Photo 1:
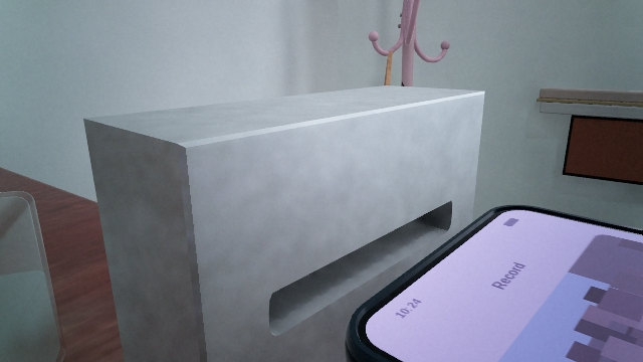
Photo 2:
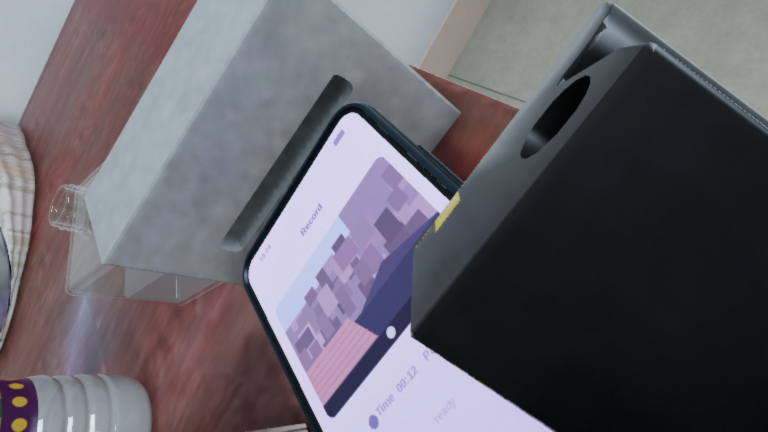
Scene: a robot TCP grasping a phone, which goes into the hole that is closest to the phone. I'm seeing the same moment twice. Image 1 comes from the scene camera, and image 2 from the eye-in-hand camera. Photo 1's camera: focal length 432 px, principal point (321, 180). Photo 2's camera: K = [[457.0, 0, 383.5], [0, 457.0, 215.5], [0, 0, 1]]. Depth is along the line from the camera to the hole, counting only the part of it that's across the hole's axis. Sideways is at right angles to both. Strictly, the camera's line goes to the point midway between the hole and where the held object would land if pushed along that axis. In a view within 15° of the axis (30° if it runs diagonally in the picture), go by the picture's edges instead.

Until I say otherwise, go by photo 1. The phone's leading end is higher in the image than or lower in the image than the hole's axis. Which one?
higher

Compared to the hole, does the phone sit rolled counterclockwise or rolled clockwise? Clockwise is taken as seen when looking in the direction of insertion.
counterclockwise

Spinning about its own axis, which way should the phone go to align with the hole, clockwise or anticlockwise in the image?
It should go clockwise.

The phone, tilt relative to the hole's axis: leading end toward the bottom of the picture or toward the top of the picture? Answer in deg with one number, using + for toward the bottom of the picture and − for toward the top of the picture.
0

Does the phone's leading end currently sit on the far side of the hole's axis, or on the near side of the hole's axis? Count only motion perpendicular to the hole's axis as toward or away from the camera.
near side

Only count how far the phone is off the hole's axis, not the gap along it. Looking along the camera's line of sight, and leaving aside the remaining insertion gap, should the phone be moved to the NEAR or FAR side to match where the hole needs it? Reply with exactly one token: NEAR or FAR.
FAR

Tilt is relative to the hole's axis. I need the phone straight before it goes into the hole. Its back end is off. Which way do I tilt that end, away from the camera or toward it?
Away from the camera.

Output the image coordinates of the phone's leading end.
(431, 264)

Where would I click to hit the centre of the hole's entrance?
(381, 254)

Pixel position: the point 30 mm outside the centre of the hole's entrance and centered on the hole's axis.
(495, 296)

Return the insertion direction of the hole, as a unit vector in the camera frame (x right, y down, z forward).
[-0.73, -0.19, 0.66]

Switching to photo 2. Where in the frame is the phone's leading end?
(297, 188)

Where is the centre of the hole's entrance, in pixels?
(284, 169)

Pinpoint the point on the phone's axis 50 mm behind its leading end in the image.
(371, 292)

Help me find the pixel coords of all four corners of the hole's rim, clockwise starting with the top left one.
(335, 72), (356, 86), (240, 253), (216, 248)

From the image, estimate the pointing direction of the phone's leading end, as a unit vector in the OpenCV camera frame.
[-0.52, -0.60, 0.61]

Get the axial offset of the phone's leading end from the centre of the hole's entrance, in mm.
14.3 mm

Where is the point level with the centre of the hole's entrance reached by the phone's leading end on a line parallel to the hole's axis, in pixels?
(280, 167)

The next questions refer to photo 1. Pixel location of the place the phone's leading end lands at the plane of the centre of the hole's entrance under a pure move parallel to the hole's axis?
(382, 247)
